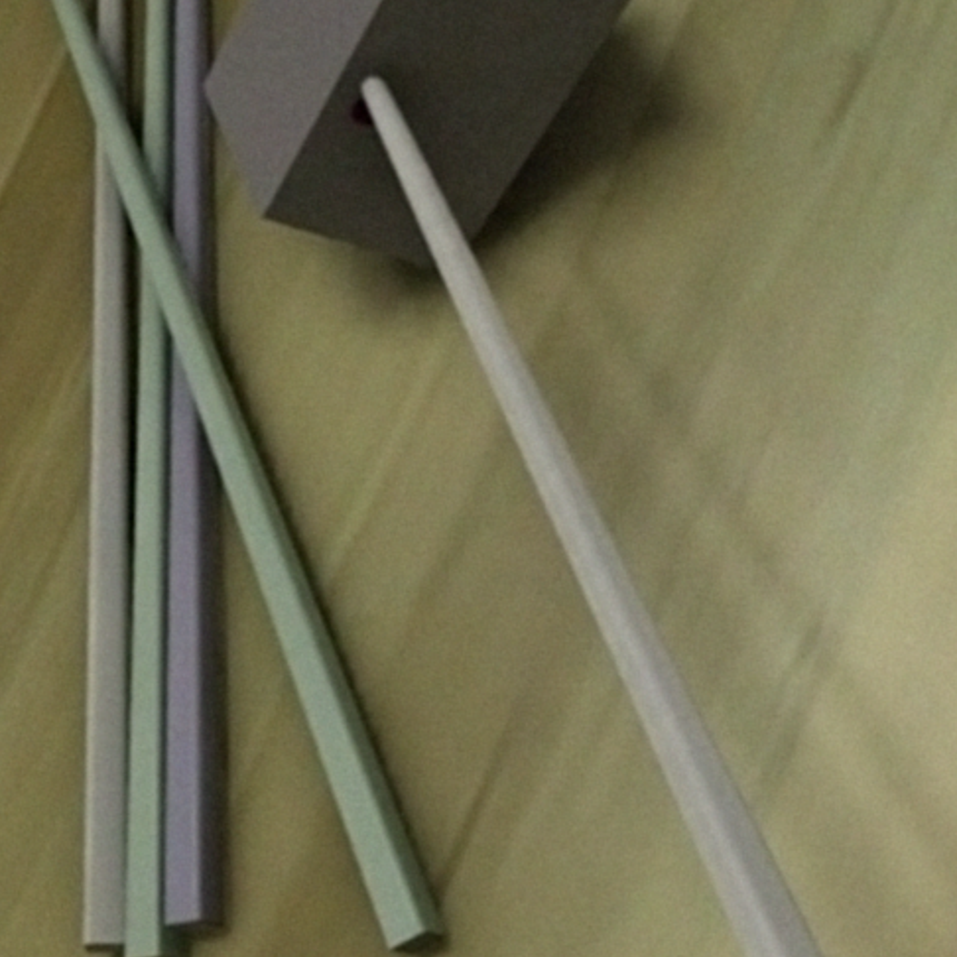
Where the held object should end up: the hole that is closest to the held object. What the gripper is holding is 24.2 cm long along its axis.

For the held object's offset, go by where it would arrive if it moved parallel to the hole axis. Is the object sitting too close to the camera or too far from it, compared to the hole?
Too close
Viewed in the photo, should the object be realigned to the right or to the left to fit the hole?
Left
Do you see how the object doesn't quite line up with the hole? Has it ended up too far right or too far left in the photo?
It's ended up too far right.
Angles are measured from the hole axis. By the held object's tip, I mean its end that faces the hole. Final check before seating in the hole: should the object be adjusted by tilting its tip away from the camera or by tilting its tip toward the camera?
It should be adjusted by tilting its tip 10° toward the camera.
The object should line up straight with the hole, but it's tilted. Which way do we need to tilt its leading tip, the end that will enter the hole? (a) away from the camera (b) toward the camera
b
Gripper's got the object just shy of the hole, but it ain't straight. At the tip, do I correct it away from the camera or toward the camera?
Toward
